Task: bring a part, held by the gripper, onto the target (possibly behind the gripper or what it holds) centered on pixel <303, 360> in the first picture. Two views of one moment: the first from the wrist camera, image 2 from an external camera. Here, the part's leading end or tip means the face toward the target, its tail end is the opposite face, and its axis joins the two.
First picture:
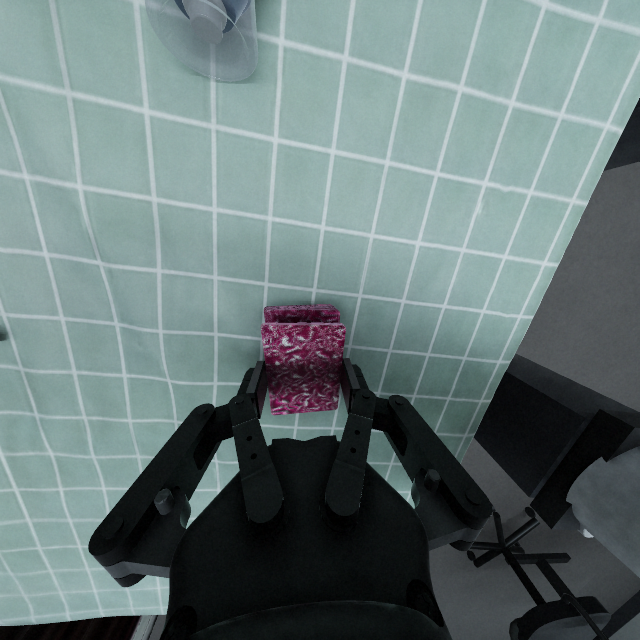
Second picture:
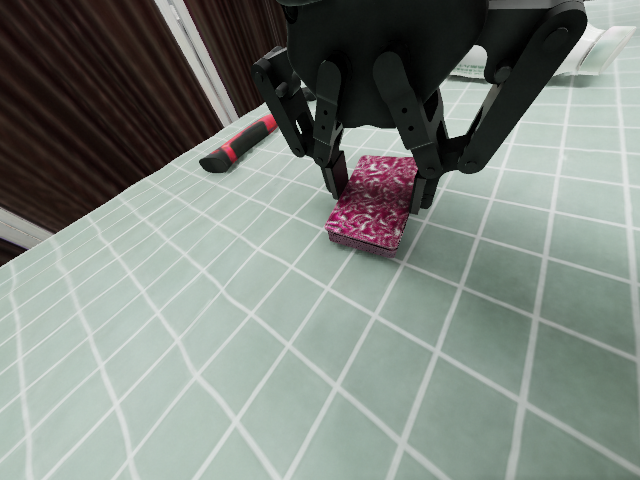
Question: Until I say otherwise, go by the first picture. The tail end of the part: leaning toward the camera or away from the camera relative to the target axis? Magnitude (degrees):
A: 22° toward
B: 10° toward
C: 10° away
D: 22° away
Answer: C
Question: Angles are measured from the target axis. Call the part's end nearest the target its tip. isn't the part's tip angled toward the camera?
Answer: yes
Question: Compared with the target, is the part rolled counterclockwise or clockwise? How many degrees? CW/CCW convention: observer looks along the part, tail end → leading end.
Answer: 0°
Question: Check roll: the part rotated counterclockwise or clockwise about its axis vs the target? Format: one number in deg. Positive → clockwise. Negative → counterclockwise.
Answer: 0
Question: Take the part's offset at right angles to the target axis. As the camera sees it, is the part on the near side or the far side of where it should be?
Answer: the far side
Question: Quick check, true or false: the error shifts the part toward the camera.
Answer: False
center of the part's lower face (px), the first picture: (304, 370)
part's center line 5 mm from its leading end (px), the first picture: (304, 375)
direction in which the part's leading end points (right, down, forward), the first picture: [-0.07, -0.47, 0.88]
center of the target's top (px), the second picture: (376, 204)
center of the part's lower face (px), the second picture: (375, 196)
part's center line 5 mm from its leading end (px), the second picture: (375, 192)
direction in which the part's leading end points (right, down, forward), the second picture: [0.28, 0.47, 0.84]
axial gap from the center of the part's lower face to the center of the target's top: 11.2 mm
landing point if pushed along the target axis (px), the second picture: (375, 206)
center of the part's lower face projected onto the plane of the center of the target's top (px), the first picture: (303, 363)
